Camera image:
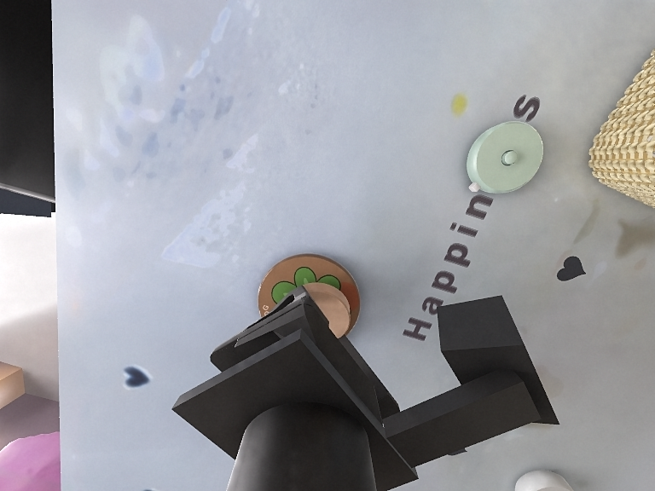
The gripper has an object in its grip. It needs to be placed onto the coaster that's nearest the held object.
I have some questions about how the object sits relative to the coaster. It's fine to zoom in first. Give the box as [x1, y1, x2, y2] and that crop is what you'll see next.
[220, 150, 480, 410]
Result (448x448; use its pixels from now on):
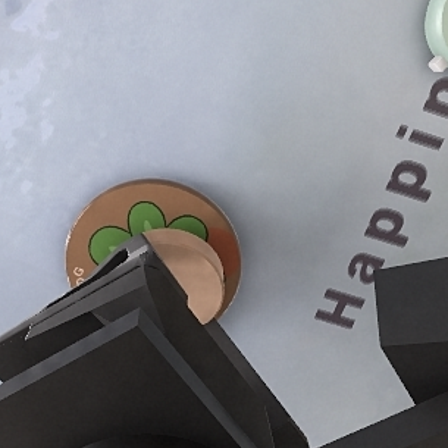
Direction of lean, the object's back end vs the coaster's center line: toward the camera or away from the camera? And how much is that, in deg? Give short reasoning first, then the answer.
Leading end at (169, 273)
10 mm back along its center line: (167, 286)
If it were straight, that would be at (167, 284)
The difference has a component of 2.1 px away from the camera
At about 1.77 px/mm, that's 2.1 / 1.77 = 1.2 mm
Its back end leans asin(1.2 / 10) = 7° that way, so its leading end points toward the camera
So: Away, 7°
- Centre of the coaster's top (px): (152, 267)
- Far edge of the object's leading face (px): (160, 315)
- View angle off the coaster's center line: 30°
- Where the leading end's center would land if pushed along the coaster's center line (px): (170, 268)
